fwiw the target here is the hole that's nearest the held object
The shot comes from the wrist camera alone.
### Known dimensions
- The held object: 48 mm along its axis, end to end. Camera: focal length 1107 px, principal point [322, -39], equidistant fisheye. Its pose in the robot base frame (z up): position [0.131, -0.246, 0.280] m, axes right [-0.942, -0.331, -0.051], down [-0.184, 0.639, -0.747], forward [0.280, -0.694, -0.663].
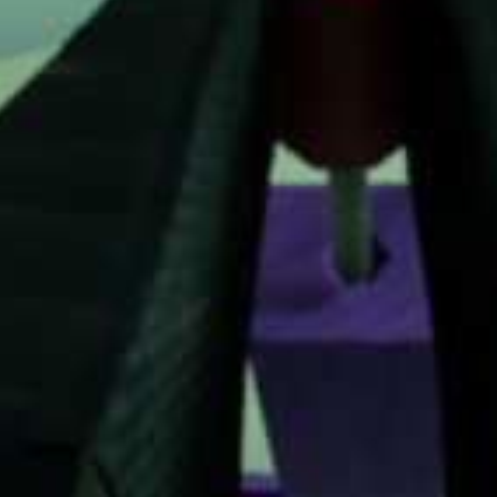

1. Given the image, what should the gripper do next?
Tilt the held object's upper end 6 deg towards the camera, pivoting on its leading end. Shift the held object 4.2 mm away from the camera. Then slide it straight in.

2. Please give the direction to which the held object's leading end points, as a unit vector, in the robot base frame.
[-0.03, 0.10, -0.99]

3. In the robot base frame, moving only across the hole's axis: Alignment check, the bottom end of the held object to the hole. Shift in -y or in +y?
-y

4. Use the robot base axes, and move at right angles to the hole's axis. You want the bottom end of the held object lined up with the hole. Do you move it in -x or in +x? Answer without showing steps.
+x

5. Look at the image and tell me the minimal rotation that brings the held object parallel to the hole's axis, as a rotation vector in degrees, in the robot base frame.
[-6, -2, 0]
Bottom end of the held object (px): [352, 280]
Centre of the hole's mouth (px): [354, 257]
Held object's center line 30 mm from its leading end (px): [343, 81]
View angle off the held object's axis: 38 deg
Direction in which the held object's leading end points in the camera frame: [0.05, 0.81, 0.58]
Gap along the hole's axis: 1.9 mm
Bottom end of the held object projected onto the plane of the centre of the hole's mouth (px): [352, 288]
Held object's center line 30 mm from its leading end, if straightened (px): [342, 105]
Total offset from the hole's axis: 4.3 mm
